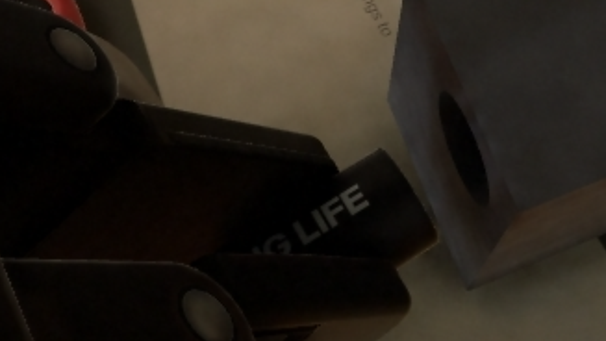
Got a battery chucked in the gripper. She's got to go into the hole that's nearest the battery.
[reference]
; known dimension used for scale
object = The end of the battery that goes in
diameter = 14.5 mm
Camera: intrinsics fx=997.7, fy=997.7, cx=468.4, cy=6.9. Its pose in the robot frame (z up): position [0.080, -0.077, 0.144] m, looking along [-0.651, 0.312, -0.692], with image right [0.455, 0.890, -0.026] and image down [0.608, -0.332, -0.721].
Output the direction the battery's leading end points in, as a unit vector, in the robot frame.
[-0.07, 0.98, 0.20]
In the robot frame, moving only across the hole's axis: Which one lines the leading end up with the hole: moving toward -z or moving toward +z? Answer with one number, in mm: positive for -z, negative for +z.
-6.1
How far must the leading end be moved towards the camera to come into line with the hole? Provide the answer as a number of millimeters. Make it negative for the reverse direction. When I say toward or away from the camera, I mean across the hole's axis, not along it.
5.5
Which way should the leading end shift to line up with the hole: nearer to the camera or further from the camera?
Nearer
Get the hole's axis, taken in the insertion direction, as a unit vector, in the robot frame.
[0.04, 1.00, 0.00]
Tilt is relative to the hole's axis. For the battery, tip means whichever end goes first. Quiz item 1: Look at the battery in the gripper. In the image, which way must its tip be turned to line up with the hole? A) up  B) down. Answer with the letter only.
B
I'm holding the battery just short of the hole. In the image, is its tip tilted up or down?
Up
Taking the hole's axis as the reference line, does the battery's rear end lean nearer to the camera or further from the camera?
Further
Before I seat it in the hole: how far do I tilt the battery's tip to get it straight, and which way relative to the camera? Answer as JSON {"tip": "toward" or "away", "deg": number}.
{"tip": "away", "deg": 6.0}
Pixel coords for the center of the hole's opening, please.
(462, 149)
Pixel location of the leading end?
(411, 192)
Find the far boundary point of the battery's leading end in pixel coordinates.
(407, 192)
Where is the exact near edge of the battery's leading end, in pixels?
(416, 192)
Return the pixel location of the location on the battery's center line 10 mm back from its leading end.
(343, 236)
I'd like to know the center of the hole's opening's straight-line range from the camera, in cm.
12.5 cm
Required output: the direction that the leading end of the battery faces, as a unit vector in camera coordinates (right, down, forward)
[0.83, -0.51, 0.21]
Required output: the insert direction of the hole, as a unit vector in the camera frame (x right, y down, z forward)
[0.91, -0.30, 0.28]
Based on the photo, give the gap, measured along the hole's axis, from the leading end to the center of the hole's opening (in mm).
7.0 mm
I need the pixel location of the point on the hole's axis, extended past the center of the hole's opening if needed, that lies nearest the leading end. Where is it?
(411, 168)
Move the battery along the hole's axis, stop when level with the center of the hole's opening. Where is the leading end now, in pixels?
(461, 173)
